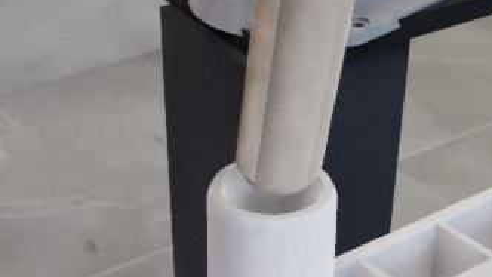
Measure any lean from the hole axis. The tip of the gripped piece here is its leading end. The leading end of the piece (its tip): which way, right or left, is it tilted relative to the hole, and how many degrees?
Left, 6°
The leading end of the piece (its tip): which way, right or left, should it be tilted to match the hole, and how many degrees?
Right, 6°
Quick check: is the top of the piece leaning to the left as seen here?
No.
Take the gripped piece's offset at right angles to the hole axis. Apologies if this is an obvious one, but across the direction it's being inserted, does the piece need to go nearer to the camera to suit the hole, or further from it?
further
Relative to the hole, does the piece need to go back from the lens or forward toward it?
Back from the lens, 0.7 mm.
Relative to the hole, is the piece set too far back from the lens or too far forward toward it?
Too far forward toward the lens, 0.7 mm.
